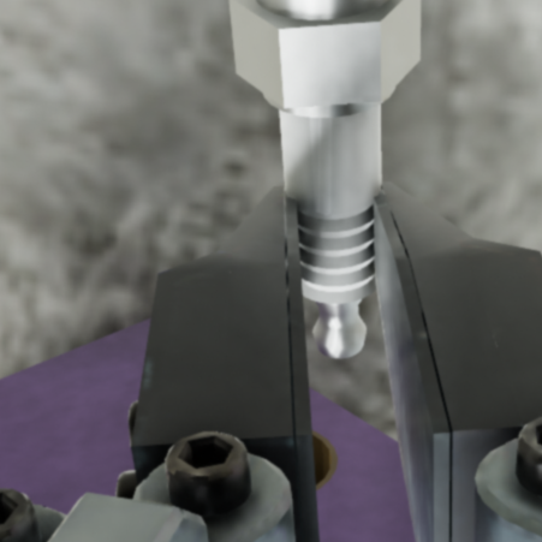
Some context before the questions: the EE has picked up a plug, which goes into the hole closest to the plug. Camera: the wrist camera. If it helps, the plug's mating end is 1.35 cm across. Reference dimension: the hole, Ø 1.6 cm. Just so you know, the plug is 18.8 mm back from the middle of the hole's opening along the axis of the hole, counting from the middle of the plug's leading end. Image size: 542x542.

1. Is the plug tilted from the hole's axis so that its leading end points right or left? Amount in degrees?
Right, 1 degree
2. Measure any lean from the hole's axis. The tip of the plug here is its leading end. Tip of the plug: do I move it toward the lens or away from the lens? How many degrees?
Toward the lens, 9°
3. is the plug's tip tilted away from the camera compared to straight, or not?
yes
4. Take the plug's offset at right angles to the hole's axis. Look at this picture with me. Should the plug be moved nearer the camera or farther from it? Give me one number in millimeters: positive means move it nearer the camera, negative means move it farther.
-2.6 mm
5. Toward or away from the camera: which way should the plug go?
Away from the camera
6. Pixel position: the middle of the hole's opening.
(270, 461)
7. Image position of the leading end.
(340, 343)
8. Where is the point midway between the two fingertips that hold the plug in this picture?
(331, 202)
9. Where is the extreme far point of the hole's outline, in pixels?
(269, 426)
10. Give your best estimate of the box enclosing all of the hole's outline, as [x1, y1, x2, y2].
[208, 426, 331, 499]
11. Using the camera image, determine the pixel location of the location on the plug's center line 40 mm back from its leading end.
(326, 28)
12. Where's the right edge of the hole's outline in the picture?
(331, 458)
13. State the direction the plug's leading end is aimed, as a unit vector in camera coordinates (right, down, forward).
[0.07, 0.76, 0.65]
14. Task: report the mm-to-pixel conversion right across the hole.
7.7
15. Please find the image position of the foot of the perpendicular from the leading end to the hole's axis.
(261, 336)
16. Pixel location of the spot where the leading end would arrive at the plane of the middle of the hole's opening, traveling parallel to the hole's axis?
(344, 469)
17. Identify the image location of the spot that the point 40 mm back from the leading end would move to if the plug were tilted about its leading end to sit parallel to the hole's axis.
(329, 6)
